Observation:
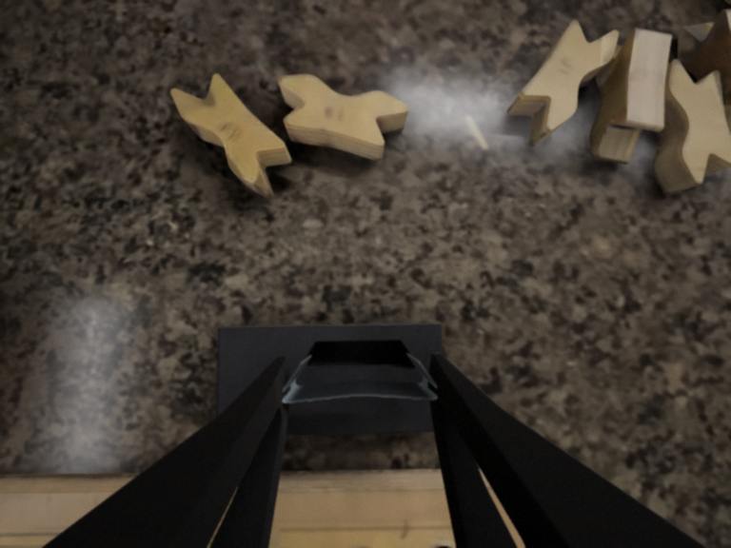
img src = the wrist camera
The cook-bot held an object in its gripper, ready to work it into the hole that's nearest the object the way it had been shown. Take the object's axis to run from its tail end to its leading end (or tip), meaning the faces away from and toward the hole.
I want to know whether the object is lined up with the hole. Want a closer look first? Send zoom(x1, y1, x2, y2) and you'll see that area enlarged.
zoom(260, 290, 450, 480)
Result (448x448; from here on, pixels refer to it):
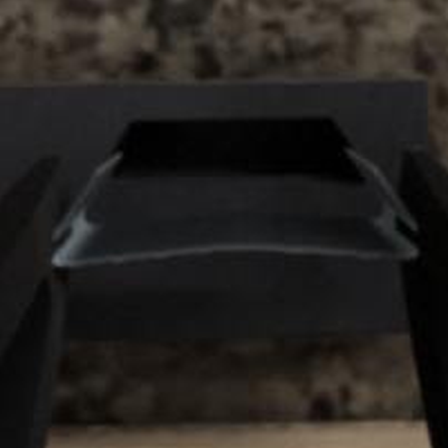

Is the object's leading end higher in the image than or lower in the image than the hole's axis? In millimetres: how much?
Lower, 2.5 mm

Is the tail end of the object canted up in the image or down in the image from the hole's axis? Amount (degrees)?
Up, 1 degree

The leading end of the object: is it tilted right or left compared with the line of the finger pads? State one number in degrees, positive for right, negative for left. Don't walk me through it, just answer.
0
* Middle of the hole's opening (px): (231, 154)
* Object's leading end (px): (234, 188)
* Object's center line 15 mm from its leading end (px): (235, 205)
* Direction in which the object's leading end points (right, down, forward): [-0.03, 0.12, 0.99]
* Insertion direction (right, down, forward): [-0.03, 0.10, 0.99]
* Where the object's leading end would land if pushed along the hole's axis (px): (233, 168)
